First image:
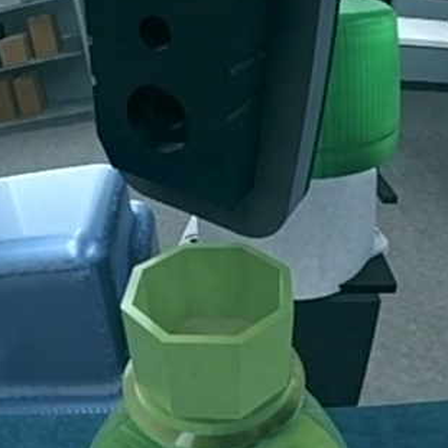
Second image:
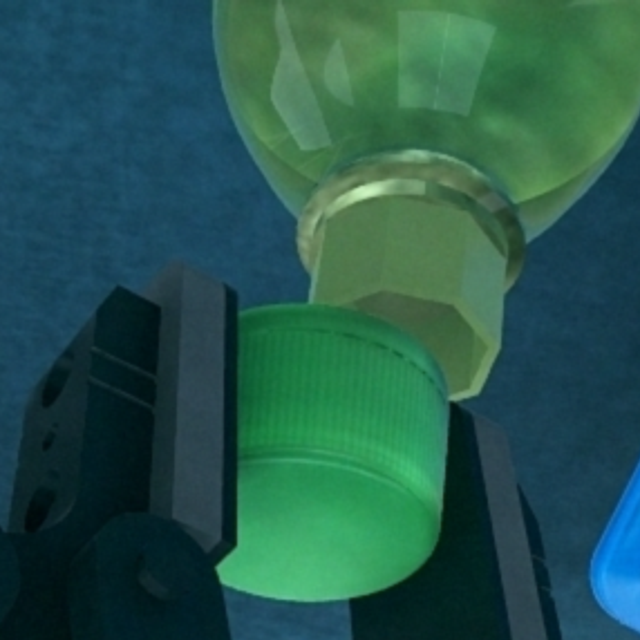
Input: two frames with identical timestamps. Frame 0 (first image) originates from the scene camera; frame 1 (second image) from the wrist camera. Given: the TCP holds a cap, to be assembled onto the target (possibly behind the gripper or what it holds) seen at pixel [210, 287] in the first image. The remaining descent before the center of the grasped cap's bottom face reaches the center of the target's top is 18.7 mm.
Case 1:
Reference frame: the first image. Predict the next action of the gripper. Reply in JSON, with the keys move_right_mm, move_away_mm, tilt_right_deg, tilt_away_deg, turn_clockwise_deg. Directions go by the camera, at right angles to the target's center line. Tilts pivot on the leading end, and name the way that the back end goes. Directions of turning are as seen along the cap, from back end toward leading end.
{"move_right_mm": -11.5, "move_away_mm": -11.3, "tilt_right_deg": 0, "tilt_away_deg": 3, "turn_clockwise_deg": 0}
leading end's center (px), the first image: (286, 130)
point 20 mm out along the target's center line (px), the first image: (198, 152)
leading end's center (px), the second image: (308, 394)
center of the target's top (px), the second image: (400, 350)
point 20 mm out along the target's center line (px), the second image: (385, 481)
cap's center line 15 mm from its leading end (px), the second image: (299, 508)
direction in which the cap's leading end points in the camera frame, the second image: [0.07, -0.81, 0.58]
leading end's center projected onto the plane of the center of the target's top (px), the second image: (328, 270)
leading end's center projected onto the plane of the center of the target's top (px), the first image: (287, 244)
